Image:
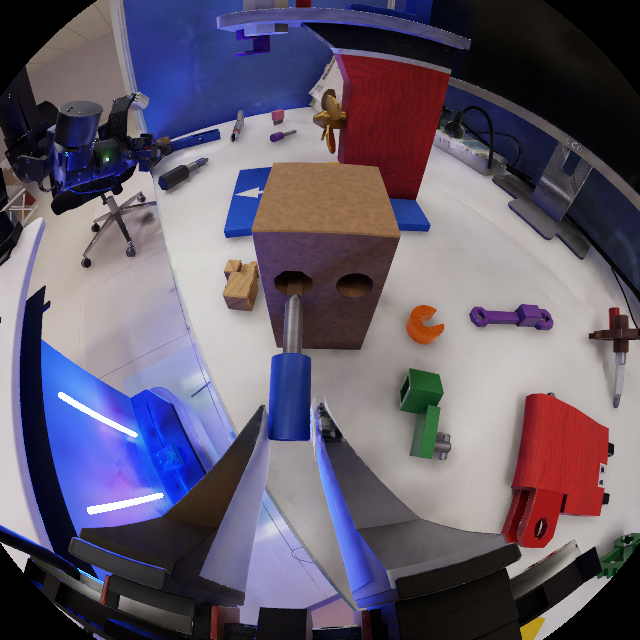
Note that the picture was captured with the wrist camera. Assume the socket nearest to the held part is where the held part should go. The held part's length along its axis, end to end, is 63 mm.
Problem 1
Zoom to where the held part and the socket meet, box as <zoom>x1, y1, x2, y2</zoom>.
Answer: <zoom>160, 190, 390, 420</zoom>
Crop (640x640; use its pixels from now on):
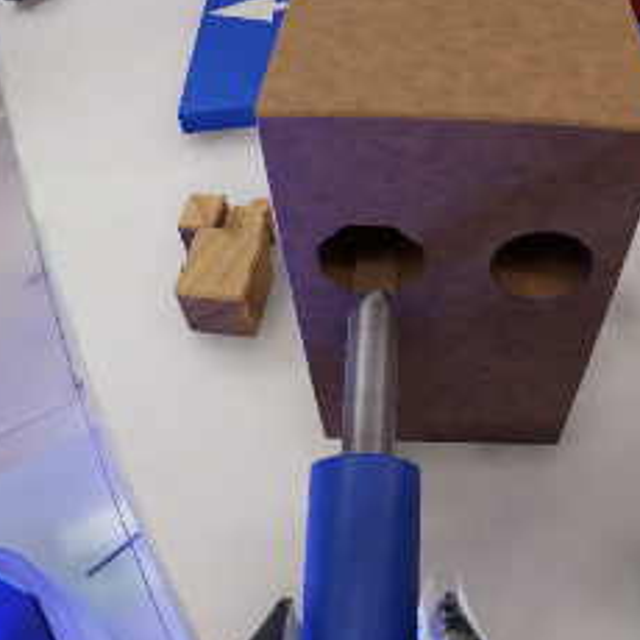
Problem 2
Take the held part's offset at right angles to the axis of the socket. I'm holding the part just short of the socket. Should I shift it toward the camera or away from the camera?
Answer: I should shift it toward the camera.
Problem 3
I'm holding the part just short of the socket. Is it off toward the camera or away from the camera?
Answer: It's off away from the camera.
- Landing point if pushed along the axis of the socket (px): (376, 281)
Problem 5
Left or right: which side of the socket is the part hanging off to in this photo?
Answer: right
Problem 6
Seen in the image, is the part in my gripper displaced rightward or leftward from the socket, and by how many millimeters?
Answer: Rightward, 1 mm
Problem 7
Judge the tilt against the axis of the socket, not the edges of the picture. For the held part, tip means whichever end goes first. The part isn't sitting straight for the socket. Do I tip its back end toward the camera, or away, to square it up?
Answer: Toward
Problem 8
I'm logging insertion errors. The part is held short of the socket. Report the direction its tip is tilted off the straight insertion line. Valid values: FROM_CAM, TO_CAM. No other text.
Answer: TO_CAM
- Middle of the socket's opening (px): (371, 261)
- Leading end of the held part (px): (375, 294)
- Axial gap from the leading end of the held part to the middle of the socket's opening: 0.3 cm
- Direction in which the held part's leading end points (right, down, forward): [0.00, -0.91, 0.42]
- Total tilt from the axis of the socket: 7°
